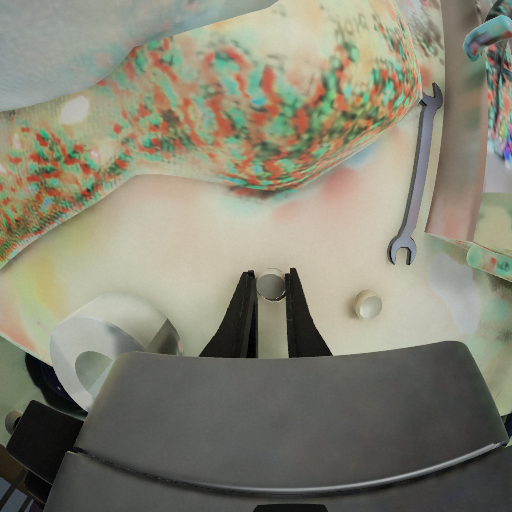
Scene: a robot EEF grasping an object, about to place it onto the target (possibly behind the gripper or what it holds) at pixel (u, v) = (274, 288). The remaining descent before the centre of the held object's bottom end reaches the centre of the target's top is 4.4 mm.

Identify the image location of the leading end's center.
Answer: (271, 282)
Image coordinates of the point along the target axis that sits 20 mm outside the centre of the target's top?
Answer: (278, 302)
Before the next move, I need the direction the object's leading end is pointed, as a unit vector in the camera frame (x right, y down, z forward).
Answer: [0.09, -0.40, 0.91]
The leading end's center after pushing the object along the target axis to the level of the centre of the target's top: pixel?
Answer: (270, 279)
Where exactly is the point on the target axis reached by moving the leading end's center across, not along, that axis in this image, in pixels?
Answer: (275, 291)
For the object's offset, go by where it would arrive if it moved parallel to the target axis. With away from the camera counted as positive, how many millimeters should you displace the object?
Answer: 5.3 mm
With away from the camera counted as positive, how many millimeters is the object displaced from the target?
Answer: -5.3 mm
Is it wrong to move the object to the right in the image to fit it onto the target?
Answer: No
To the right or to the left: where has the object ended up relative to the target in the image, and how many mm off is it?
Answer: To the left, 1.0 mm
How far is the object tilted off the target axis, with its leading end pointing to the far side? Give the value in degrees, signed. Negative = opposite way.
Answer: -11.0
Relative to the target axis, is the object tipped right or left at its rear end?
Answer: Left
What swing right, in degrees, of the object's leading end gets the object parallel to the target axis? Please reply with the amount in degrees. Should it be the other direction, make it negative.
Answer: -9.1
